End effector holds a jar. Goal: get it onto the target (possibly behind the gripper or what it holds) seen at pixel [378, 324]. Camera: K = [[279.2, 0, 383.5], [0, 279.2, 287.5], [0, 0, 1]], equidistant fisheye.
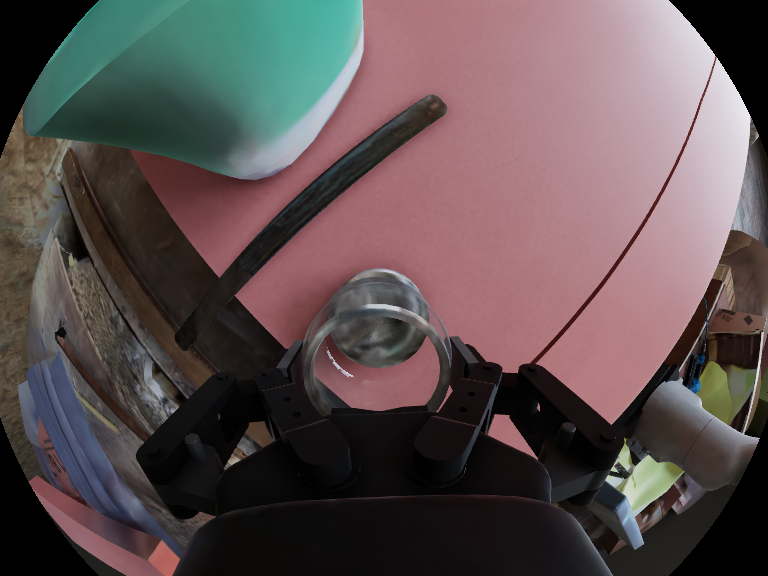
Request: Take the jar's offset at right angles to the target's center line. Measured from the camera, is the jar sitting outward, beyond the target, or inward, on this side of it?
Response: Outward
